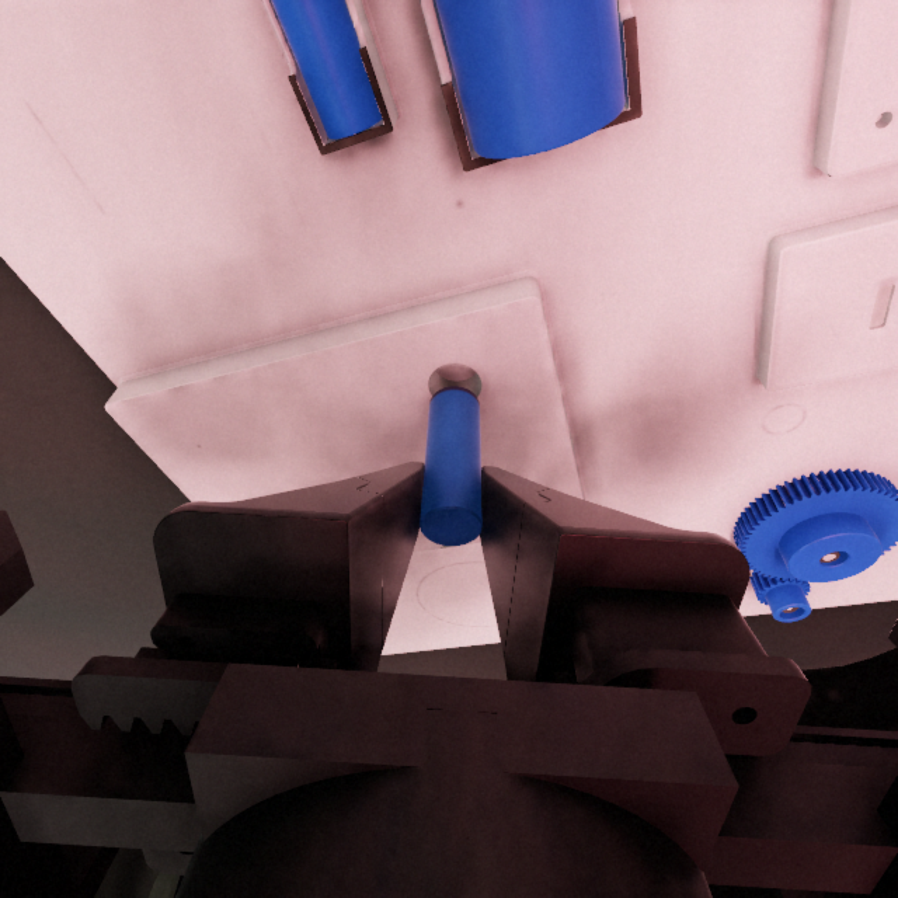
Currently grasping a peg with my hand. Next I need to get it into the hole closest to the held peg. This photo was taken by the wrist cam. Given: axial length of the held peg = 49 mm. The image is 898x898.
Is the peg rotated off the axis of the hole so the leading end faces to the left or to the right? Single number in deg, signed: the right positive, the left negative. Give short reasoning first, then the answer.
Leading end at (454, 405)
30 mm back along its center line: (452, 473)
If it were straight, that would be at (450, 474)
The difference has a component of 2.1 px to the right
At about 3.59 px/mm, that's 2.1 / 3.59 = 0.6 mm
Its rear end leans asin(0.6 / 30) = 1° that way, so its leading end points to the left
Answer: -1
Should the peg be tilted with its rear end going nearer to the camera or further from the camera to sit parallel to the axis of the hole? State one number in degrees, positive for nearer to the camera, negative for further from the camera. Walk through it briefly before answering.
If it were straight, the peg would be seen about 40° from end-on
It's seen about 39° from end-on
Its rear end leans 40 - 39 = 1° nearer to the camera, so its leading end points further from the camera
Answer: -1
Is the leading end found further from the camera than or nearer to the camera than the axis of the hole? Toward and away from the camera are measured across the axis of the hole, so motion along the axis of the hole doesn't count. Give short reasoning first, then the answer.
Leading end at (454, 405), hole at (455, 385)
Gap along the axis ≈ 3.9 mm
Pushed straight in, it lands at (454, 397)
Its miss has a component of 11.9 px further from the camera
Scale that way ≈ 2.48 px/mm
Offset = 11.9 / 2.48 = 4.8 mm
Answer: further
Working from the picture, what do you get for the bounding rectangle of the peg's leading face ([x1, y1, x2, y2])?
[429, 385, 479, 424]
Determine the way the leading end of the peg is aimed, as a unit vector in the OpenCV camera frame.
[0.02, -0.69, 0.73]
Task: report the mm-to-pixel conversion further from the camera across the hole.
2.5
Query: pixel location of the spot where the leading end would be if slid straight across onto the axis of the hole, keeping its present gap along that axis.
(454, 393)
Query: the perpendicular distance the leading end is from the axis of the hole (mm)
4.8 mm
